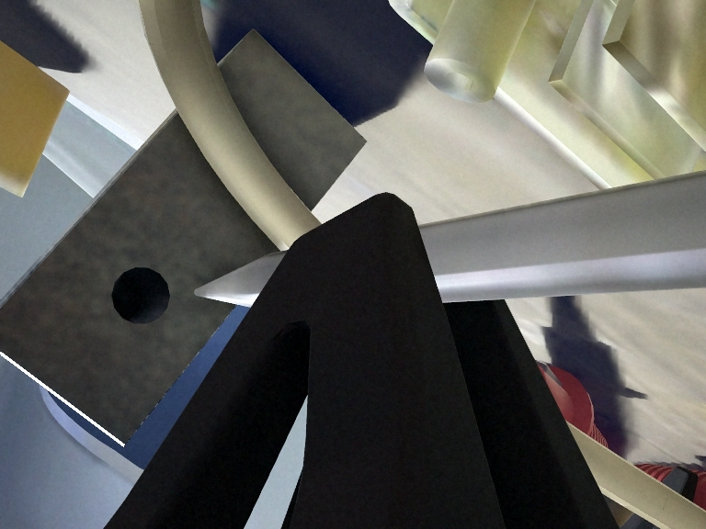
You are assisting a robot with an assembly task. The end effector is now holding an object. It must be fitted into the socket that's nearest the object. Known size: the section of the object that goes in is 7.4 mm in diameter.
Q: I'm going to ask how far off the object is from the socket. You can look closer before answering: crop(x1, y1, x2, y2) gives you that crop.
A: crop(40, 160, 270, 390)
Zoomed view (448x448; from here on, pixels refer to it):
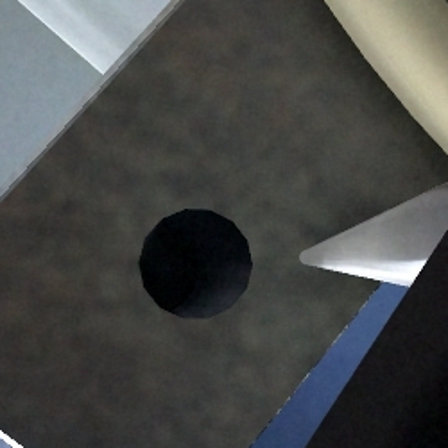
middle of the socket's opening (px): (196, 263)
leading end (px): (306, 257)
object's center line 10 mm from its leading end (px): (378, 248)
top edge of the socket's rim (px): (197, 208)
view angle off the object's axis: 29 deg
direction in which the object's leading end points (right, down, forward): [-0.63, 0.09, 0.77]
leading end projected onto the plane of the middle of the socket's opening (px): (264, 260)
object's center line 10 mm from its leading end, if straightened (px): (343, 254)

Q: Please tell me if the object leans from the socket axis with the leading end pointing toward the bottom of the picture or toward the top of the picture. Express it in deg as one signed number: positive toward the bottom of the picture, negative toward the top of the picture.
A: 2

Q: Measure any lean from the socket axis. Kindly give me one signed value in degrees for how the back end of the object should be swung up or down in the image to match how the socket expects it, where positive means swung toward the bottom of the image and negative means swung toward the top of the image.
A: +2°

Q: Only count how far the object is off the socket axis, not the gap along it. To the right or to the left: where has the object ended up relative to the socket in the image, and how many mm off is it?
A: To the right, 5.3 mm

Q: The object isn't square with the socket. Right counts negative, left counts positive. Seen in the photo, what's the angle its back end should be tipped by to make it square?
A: 14°

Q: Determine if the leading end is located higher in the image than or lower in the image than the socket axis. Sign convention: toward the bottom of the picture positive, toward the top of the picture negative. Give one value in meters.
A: -0.0003
